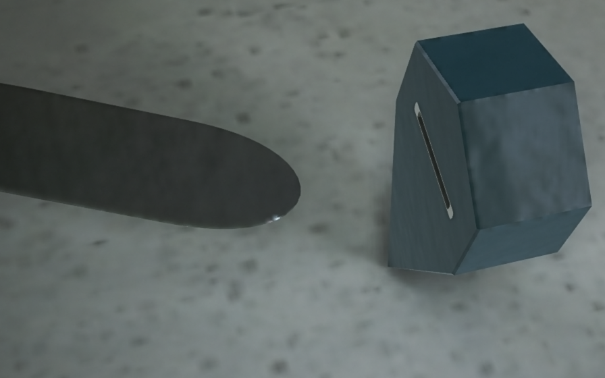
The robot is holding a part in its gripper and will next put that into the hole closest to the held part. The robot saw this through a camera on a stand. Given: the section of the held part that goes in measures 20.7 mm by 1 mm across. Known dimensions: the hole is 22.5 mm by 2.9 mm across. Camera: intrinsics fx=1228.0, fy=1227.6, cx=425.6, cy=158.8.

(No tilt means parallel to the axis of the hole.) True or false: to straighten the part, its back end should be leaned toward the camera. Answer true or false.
true

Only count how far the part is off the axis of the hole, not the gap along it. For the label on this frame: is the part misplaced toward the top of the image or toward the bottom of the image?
Bottom

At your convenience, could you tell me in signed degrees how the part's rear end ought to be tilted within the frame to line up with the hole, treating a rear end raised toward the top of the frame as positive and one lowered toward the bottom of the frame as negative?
-23°

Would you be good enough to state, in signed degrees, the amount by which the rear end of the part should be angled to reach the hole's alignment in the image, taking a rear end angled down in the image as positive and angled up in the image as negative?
+23°

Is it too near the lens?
Yes

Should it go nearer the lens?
No

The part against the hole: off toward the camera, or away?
toward the camera
